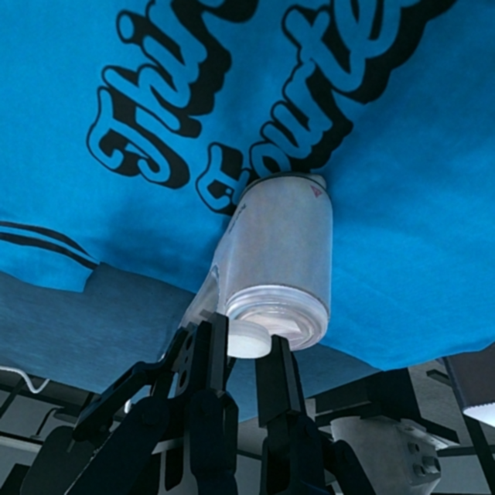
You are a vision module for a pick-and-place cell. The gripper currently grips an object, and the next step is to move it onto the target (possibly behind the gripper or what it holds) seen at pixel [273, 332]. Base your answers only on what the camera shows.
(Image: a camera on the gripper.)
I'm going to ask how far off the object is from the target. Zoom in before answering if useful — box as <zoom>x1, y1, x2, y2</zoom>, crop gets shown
<zoom>160, 220, 390, 450</zoom>
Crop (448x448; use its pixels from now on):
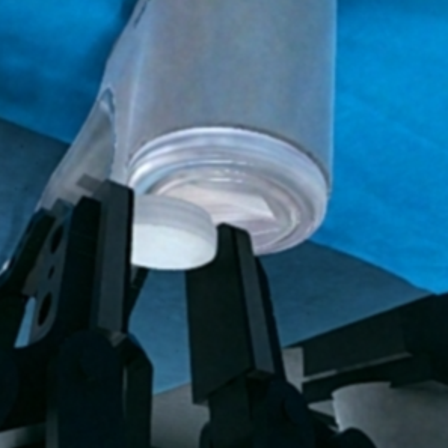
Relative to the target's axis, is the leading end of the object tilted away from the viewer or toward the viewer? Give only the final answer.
toward
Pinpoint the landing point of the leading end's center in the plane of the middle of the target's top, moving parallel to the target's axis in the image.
(163, 205)
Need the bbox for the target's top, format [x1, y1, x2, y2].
[151, 178, 295, 252]
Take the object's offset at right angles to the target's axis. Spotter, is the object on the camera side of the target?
Yes
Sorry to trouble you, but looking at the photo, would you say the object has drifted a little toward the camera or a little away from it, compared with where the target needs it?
toward
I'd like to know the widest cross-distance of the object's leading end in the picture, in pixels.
102
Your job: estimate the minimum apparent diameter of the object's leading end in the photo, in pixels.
43
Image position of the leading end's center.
(161, 218)
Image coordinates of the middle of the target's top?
(222, 218)
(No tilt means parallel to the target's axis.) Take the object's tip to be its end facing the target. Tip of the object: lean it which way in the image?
Right
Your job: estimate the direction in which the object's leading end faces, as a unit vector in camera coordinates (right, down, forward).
[0.10, -0.75, 0.65]
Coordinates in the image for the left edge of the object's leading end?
(111, 212)
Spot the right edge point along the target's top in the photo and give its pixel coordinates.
(295, 228)
